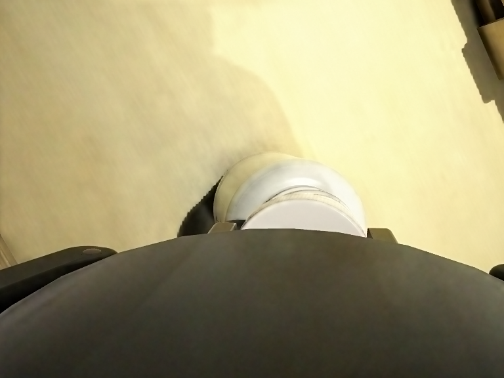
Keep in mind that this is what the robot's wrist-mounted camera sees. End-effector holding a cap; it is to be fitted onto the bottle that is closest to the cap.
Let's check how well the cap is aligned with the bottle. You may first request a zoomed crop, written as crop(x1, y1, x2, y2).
crop(120, 110, 360, 350)
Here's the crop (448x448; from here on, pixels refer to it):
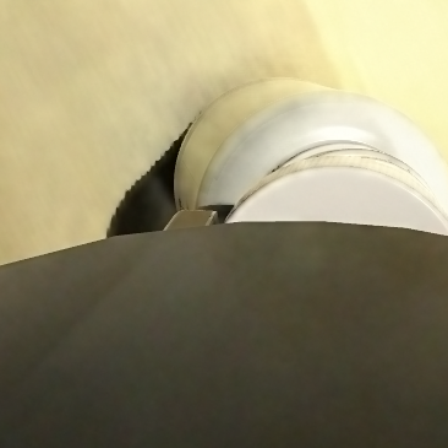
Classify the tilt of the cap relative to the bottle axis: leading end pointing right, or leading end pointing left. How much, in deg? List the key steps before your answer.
Leading end at (337, 282)
10 mm back along its center line: (336, 298)
If it were straight, that would be at (351, 297)
The difference has a component of 14.5 px left
At about 6.59 px/mm, that's 14.5 / 6.59 = 2.2 mm
Its rear end leans asin(2.2 / 10) = 13° that way, so its leading end points right
Final answer: right, 13°
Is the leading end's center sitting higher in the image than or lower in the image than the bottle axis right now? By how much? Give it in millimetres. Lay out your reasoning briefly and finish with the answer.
Leading end at (337, 282), bottle at (357, 251)
Gap along the axis ≈ 30.1 mm
Pushed straight on, it lands at (303, 246)
Its miss has a component of 6.2 px toward the top of the picture
Scale that way ≈ 5.33 px/mm
Offset = 6.2 / 5.33 = 1.2 mm
Final answer: higher, 1.2 mm
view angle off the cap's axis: 14°
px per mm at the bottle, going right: 5.3
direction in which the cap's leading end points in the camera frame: [0.10, -0.12, 0.99]
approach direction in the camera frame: [-0.12, -0.10, 0.99]
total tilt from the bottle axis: 13°
